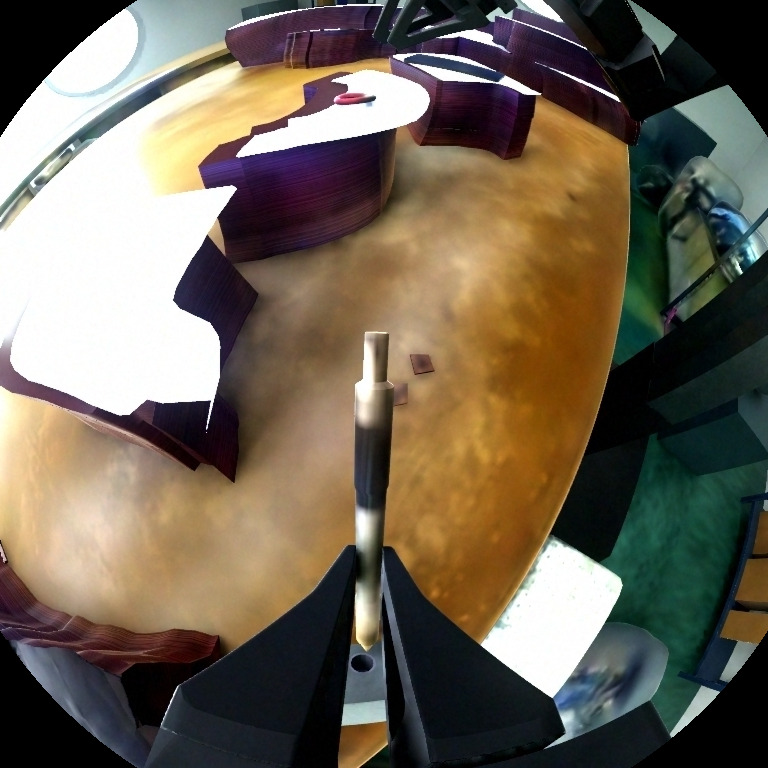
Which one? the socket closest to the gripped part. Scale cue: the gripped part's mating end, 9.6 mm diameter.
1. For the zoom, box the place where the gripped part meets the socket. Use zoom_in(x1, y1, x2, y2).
zoom_in(330, 580, 430, 680)
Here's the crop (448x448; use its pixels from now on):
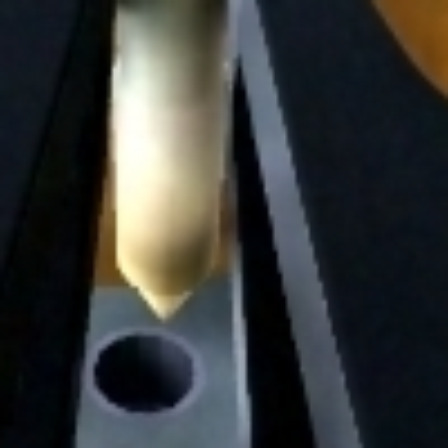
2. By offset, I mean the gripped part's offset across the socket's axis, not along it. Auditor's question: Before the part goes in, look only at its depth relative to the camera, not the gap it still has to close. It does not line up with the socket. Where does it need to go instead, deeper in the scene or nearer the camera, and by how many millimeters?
Nearer the camera, 6.1 mm
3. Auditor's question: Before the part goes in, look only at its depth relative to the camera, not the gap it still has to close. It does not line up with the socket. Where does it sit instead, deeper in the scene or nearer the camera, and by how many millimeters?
Deeper in the scene, 6.1 mm
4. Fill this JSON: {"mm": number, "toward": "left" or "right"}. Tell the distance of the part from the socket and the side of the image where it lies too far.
{"mm": 2.2, "toward": "right"}
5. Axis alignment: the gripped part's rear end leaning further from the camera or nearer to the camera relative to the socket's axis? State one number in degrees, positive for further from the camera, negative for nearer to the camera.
0
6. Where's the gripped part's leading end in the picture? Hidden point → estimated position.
(165, 316)
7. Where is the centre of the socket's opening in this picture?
(144, 372)
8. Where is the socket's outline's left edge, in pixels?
(93, 372)
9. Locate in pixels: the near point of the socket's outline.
(144, 413)
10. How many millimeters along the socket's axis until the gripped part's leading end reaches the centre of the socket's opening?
2.5 mm
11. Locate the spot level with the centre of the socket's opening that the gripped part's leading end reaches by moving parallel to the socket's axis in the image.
(165, 326)
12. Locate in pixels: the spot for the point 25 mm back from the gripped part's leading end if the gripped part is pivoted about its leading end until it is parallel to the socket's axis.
(164, 196)
